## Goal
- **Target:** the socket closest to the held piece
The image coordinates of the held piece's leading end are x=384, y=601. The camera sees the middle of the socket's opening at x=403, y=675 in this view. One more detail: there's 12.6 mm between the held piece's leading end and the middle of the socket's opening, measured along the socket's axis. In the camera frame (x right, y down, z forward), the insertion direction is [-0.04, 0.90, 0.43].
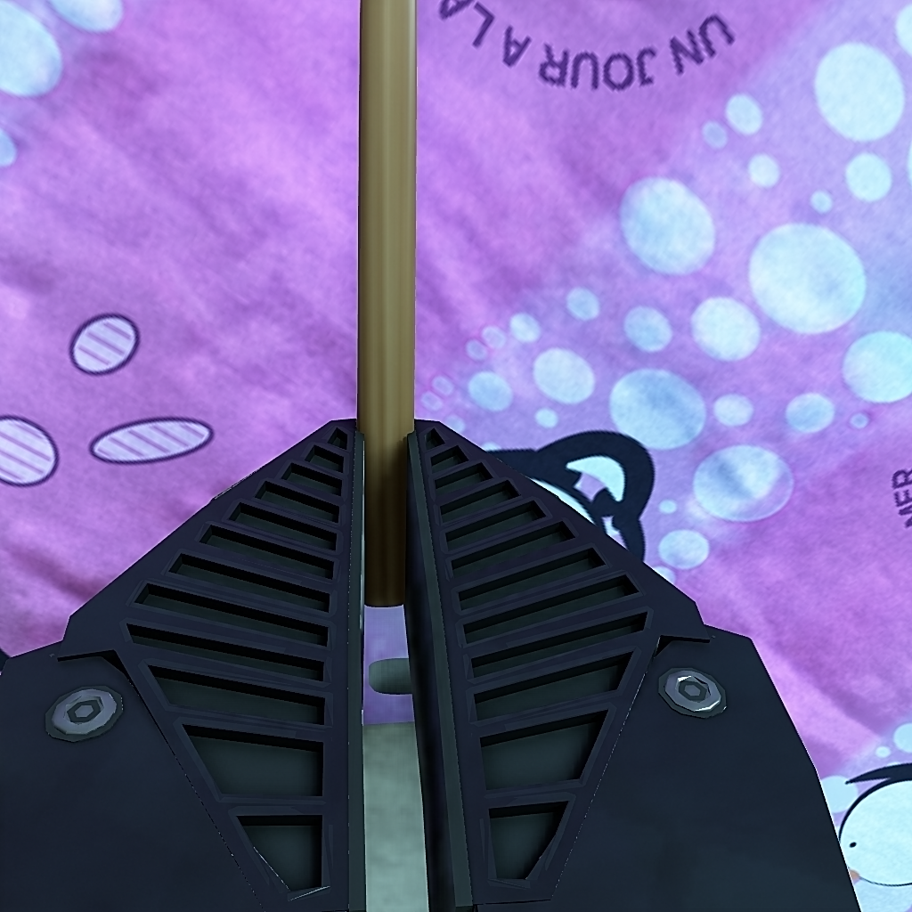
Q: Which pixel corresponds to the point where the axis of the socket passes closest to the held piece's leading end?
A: x=405, y=603

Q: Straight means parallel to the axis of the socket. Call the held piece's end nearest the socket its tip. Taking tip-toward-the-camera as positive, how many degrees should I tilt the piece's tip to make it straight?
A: -4 degrees

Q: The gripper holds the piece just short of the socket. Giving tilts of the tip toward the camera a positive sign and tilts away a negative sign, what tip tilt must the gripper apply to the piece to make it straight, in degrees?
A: -4°

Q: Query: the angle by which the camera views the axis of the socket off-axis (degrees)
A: 50

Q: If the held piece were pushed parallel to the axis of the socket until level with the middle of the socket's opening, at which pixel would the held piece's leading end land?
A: x=383, y=673

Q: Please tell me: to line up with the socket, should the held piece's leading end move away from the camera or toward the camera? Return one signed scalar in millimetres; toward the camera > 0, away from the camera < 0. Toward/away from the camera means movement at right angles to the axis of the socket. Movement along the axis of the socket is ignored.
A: 0

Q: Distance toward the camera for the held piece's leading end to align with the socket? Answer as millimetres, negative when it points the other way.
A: 0

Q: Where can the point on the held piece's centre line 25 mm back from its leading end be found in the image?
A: x=385, y=431

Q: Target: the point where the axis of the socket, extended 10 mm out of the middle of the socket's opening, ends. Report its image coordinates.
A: x=404, y=618

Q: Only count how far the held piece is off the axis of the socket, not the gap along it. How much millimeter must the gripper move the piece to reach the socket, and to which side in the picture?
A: 3 mm to the right

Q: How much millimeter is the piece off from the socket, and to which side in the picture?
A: 3 mm to the left
